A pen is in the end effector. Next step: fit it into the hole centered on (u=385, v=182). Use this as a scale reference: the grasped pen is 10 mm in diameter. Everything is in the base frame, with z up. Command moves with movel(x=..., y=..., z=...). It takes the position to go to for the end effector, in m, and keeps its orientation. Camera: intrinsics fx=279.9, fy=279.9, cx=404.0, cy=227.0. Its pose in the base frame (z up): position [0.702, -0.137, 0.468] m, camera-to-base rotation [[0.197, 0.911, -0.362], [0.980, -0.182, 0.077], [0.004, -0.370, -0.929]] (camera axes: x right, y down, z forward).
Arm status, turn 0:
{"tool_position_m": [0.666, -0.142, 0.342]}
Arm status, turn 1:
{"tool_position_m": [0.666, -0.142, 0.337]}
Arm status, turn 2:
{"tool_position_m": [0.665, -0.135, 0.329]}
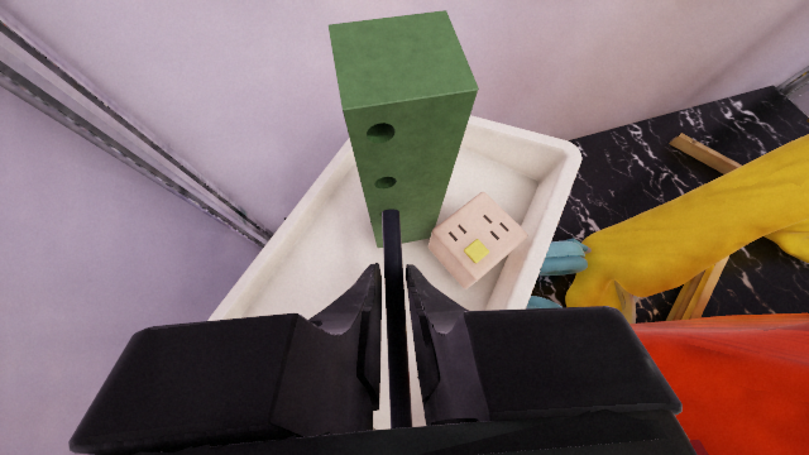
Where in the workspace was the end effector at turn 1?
[0.666, -0.142, 0.337]

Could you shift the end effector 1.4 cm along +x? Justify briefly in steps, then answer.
Now at [0.665, -0.135, 0.329]
Move by [0.014, 0.000, 0.000]
x: 0.665 + 0.014 = 0.679
y: -0.135 + 0.000 = -0.135
z: 0.329 + 0.000 = 0.329
=> movel(x=0.679, y=-0.135, z=0.329)
